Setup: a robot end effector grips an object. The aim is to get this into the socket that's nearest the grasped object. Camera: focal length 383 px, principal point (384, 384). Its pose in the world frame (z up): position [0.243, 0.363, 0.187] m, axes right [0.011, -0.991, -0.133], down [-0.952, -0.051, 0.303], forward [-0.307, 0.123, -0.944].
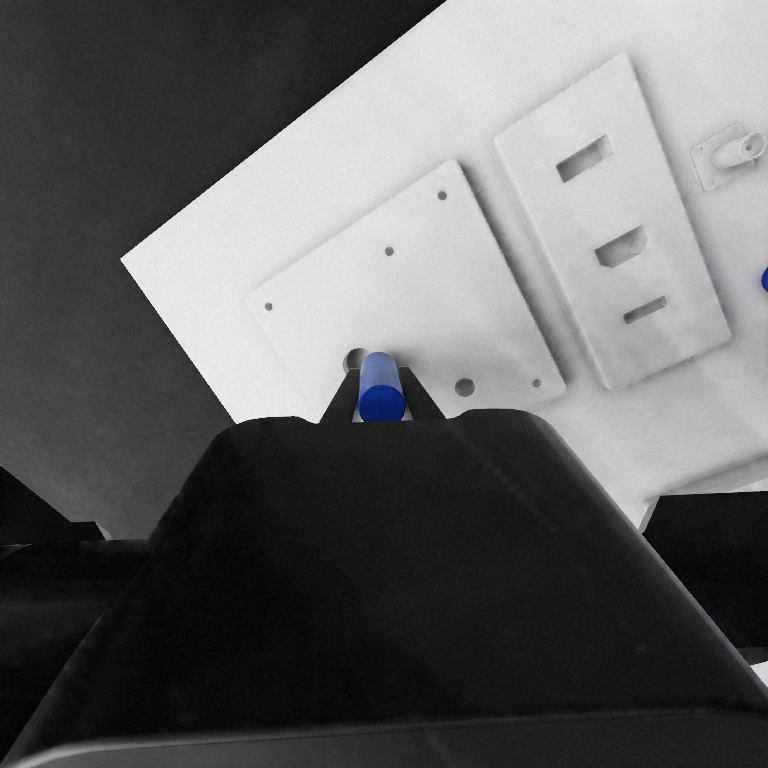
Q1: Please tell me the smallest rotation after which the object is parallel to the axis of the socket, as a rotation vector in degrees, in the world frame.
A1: [-10, 0, 0]
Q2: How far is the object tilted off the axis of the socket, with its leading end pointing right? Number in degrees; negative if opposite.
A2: -10
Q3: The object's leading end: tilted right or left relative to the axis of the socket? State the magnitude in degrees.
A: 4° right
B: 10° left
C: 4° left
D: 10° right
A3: B
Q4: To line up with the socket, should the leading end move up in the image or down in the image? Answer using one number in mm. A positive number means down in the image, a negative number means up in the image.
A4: +0.4
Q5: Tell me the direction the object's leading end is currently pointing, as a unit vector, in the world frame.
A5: [0.00, 0.17, -0.99]
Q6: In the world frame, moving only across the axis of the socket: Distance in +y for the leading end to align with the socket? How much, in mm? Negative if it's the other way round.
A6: +9.1
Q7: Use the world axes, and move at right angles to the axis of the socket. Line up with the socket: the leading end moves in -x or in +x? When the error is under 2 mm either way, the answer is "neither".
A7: neither
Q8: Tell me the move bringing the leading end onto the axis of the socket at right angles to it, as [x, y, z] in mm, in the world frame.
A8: [-0.5, 9.1, 0.0]
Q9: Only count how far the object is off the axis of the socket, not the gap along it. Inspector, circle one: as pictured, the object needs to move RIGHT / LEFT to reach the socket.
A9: Left
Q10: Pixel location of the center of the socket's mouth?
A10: (361, 366)
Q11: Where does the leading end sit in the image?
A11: (378, 368)
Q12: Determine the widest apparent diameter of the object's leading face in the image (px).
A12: 35
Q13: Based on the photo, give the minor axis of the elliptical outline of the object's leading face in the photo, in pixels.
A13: 34
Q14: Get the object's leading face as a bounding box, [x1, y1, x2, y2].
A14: [361, 351, 396, 385]
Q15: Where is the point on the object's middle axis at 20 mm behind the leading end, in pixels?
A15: (379, 381)
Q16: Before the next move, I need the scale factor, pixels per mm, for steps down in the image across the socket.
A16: 2.0
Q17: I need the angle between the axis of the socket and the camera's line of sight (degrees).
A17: 19
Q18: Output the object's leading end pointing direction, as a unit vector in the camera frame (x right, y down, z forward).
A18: [-0.04, -0.31, 0.95]
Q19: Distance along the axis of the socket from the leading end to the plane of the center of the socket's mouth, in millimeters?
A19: 4.7 mm
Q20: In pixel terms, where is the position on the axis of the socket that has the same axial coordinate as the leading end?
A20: (359, 368)
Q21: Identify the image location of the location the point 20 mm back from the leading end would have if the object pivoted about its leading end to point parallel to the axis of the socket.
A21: (371, 381)
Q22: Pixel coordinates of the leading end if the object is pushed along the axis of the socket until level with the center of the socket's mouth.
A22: (380, 365)
